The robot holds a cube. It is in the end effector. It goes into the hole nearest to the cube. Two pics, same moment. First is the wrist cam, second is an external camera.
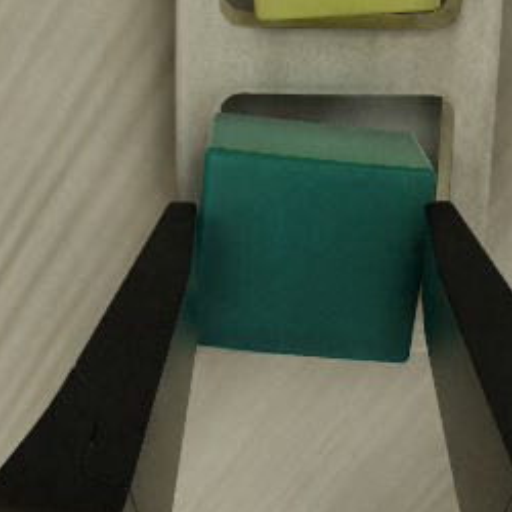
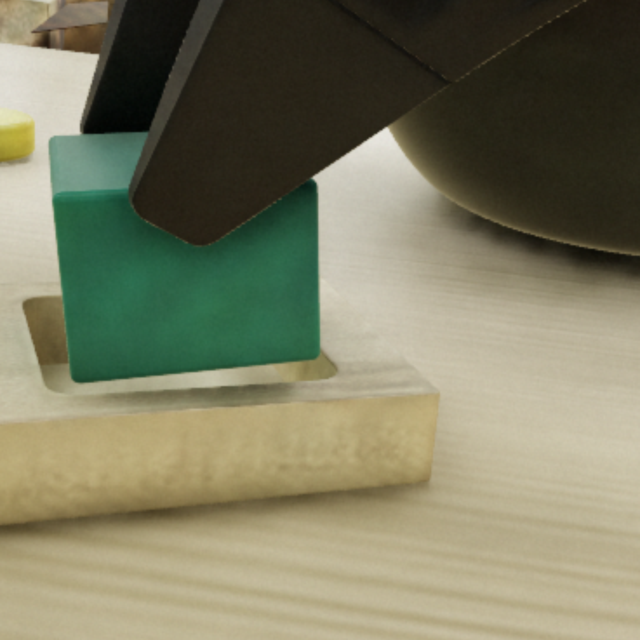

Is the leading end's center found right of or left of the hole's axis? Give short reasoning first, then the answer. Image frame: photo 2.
Leading end at (185, 328), hole at (173, 334)
Gap along the axis ≈ 2.9 mm
Pushed straight in, it lands at (184, 347)
Its miss has a component of 11.3 px right
Scale that way ≈ 7.12 px/mm
Offset = 11.3 / 7.12 = 1.6 mm
Answer: Right
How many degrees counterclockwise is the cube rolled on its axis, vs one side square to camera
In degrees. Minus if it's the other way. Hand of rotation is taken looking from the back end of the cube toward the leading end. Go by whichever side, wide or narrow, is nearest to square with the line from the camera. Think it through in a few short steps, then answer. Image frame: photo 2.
Across its leading end, its midline runs from (67, 338) to (297, 318)
Square to the camera, that would run from (67, 334) to (298, 321)
So it's rolled about 5° counterclockwise
Answer: +5
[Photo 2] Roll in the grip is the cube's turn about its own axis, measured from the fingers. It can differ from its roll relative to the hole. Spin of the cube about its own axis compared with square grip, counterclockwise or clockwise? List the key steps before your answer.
Across its leading end, its midline runs from (67, 338) to (297, 318)
Square in the fingers, that would run from (68, 343) to (294, 314)
So it's rolled about 6° clockwise
Answer: Clockwise
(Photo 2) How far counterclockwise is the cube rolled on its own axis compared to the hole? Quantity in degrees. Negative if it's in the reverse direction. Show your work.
Across its leading end, its midline runs from (67, 338) to (297, 318)
Matched to the hole, that would run from (68, 342) to (294, 314)
So it's rolled about 5° clockwise
Answer: -5
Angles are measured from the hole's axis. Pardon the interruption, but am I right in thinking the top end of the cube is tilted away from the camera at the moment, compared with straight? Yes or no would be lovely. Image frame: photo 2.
No
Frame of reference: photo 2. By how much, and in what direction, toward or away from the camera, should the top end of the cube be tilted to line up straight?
2° away from the camera
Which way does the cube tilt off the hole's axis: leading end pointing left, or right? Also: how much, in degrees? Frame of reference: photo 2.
Right, 5°
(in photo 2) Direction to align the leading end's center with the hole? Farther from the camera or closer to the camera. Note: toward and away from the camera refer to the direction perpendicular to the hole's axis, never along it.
Farther
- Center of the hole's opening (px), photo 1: (334, 202)
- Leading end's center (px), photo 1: (303, 211)
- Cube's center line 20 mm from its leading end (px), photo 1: (308, 252)
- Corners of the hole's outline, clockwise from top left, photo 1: (217, 91), (456, 94), (442, 299), (216, 300)
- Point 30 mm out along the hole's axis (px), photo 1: (348, 280)
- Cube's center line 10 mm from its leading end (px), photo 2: (181, 260)
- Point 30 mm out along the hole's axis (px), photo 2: (179, 129)
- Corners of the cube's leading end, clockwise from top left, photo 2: (64, 298), (275, 281), (322, 362), (71, 387)
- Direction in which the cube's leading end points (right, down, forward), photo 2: [-0.02, 0.92, 0.38]
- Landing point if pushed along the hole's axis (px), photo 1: (303, 204)
